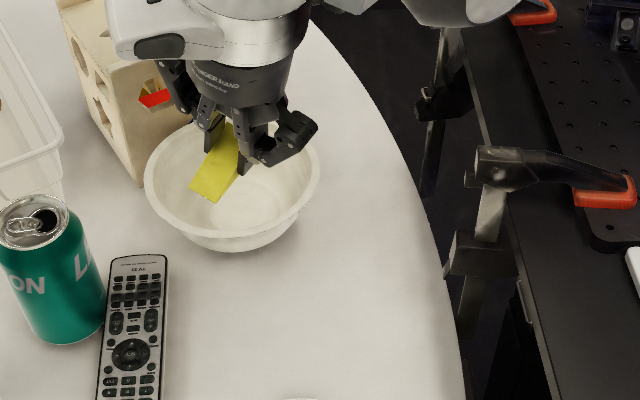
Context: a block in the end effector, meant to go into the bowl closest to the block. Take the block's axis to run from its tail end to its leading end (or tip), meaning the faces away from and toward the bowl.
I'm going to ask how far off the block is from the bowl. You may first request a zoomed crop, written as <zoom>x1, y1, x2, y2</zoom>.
<zoom>90, 0, 450, 360</zoom>
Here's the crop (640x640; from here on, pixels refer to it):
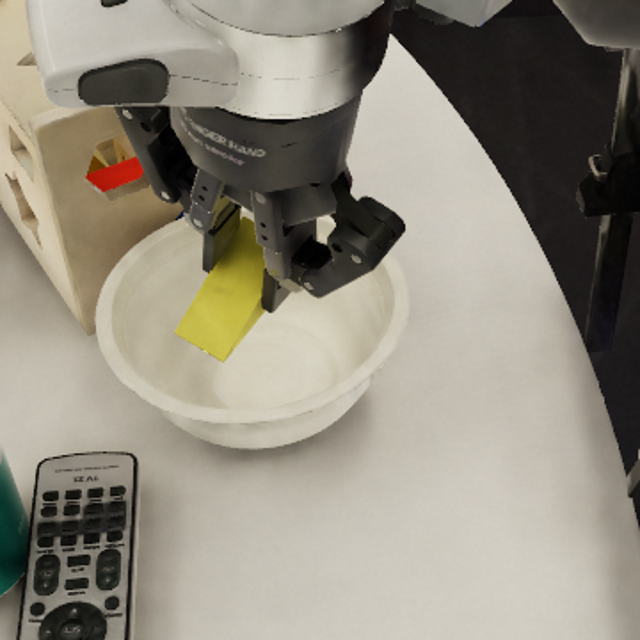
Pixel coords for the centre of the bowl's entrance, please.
[253, 303]
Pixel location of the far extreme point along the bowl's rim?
[240, 212]
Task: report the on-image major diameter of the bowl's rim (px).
281
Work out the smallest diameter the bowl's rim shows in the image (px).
195
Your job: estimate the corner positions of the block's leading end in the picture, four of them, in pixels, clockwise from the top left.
[249, 244], [297, 271], [223, 362], [174, 333]
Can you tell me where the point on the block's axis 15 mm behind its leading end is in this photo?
[232, 286]
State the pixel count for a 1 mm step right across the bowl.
2.0
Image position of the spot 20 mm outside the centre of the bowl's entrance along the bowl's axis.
[249, 274]
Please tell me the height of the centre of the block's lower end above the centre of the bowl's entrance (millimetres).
11.4
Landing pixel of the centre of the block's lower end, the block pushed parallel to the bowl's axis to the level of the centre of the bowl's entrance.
[239, 318]
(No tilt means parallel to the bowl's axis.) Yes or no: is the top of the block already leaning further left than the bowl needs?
yes
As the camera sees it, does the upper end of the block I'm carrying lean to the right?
No
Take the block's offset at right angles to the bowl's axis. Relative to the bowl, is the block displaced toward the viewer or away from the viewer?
Toward the viewer
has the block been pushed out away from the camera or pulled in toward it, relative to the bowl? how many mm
pulled in toward the camera, 9.4 mm
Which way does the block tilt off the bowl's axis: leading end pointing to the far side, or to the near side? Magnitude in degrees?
15° to the far side
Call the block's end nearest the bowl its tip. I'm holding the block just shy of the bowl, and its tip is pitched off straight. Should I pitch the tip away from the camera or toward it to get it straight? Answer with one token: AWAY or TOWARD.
TOWARD
